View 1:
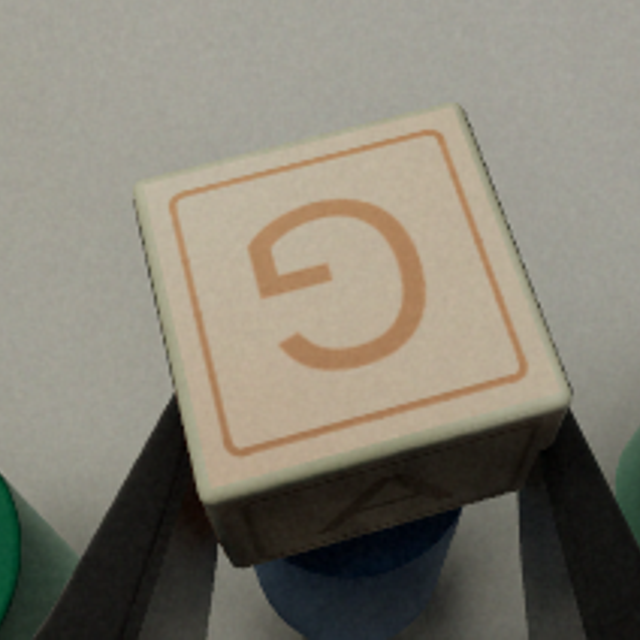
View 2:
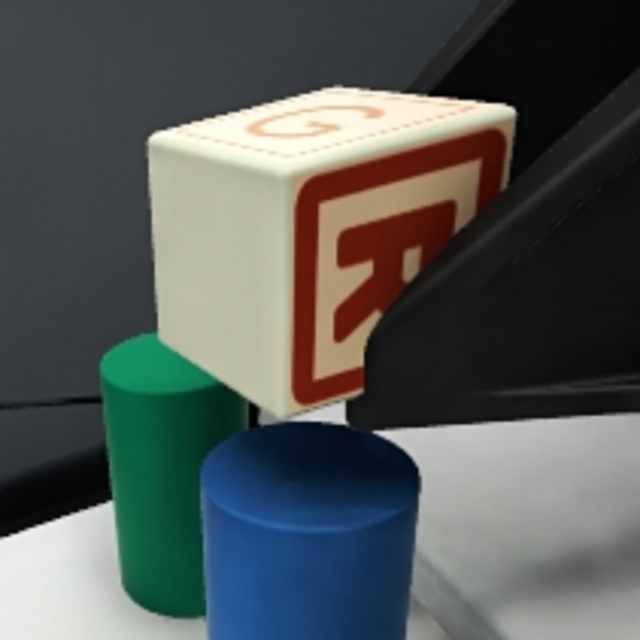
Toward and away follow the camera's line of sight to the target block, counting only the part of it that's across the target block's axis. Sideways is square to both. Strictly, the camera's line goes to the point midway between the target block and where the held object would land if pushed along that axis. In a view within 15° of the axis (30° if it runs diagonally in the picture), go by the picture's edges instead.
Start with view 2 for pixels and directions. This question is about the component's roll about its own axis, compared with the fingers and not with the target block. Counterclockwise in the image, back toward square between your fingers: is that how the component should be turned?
No

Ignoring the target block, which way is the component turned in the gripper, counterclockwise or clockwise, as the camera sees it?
It's turned counterclockwise in the gripper.

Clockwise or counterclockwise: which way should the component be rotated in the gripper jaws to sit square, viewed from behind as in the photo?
Clockwise
